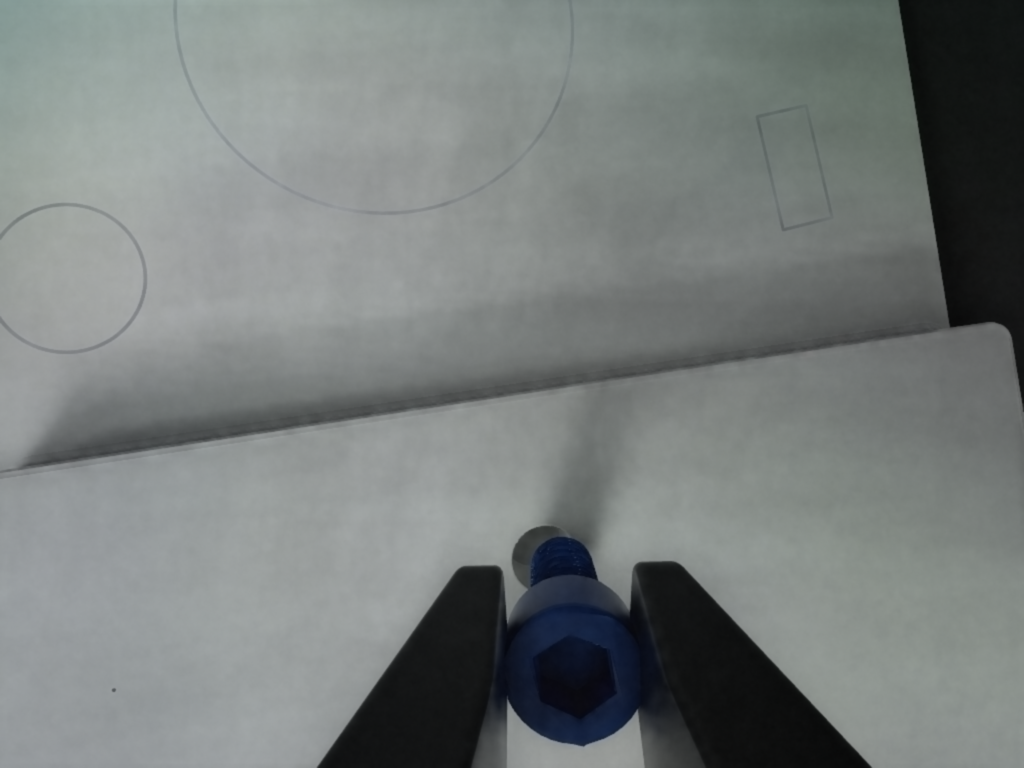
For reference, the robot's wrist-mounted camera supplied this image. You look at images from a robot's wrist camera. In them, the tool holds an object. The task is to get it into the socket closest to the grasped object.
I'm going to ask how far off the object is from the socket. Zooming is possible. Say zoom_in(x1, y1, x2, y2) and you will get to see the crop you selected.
zoom_in(480, 520, 670, 710)
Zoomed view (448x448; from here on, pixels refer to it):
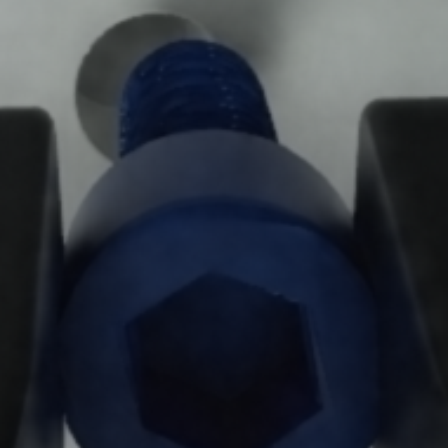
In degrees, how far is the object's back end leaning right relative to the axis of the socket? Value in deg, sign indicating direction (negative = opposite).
-8
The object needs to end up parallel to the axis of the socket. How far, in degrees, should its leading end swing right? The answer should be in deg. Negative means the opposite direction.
-8
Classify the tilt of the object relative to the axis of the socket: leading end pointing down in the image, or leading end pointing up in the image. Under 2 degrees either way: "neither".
Up
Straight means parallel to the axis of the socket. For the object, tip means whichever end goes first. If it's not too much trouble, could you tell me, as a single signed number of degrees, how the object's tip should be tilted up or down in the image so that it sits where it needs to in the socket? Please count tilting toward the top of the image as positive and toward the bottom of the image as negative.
-4°
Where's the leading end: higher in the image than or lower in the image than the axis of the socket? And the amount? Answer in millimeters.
Lower, 0.1 mm
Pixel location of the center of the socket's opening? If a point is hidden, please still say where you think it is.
(153, 92)
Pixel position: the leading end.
(192, 108)
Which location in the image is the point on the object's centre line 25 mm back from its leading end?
(216, 319)
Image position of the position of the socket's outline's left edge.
(76, 94)
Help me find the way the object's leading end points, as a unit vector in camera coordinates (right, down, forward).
[0.04, -0.05, 1.00]
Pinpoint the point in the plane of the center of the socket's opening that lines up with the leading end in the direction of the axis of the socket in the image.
(182, 93)
